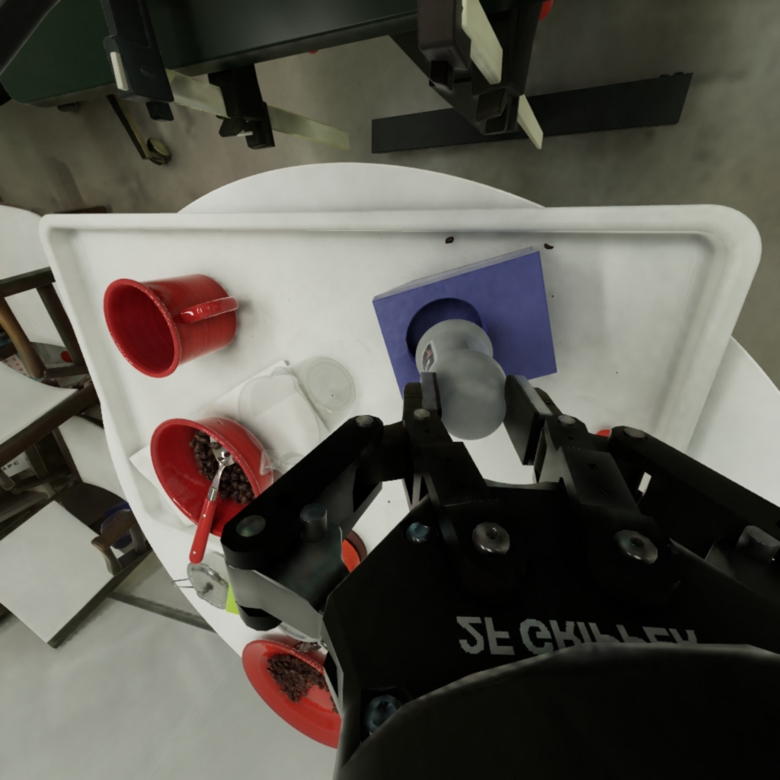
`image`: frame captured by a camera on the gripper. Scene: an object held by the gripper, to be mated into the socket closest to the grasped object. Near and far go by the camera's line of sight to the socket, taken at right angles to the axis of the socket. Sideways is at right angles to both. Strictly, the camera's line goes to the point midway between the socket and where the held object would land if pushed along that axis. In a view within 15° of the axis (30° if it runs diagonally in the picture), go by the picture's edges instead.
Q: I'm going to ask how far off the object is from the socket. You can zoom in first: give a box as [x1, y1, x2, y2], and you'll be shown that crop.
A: [350, 260, 560, 470]
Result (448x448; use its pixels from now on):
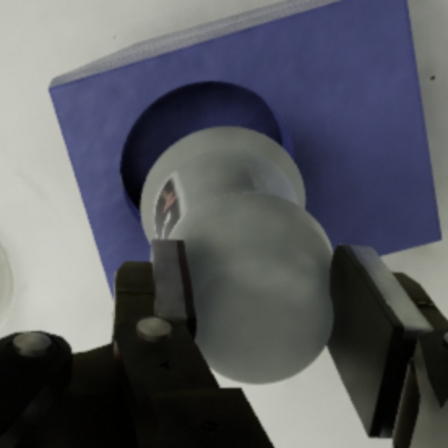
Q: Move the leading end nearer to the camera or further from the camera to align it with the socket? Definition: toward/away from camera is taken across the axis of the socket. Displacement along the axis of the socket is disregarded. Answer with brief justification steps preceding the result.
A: Leading end at (221, 204), socket at (207, 169)
Gap along the axis ≈ 11.1 mm
Pushed straight in, it lands at (215, 193)
Its miss has a component of 25.3 px further from the camera
Scale that way ≈ 3.38 px/mm
Offset = 25.3 / 3.38 = 7.5 mm
Answer: Nearer
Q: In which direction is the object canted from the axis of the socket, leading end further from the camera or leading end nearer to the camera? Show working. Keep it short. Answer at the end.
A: If it were straight, the object would be seen about 18° from end-on
It's seen about 21° from end-on
Its rear end leans 21 - 18 = 3° further from the camera, so its leading end points nearer to the camera
Answer: Nearer
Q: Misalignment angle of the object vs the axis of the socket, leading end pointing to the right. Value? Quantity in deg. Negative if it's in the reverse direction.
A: +3
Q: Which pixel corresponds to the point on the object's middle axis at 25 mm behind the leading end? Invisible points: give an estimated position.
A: (233, 239)
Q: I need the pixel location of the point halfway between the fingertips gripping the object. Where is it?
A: (253, 286)
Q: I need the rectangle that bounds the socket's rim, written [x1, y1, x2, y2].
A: [120, 81, 294, 252]
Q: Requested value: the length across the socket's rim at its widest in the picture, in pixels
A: 177 px
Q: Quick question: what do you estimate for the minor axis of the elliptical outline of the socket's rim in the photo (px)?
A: 167 px
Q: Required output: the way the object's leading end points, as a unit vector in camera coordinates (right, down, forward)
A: [0.04, -0.43, 0.90]
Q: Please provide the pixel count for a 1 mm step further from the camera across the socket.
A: 3.4
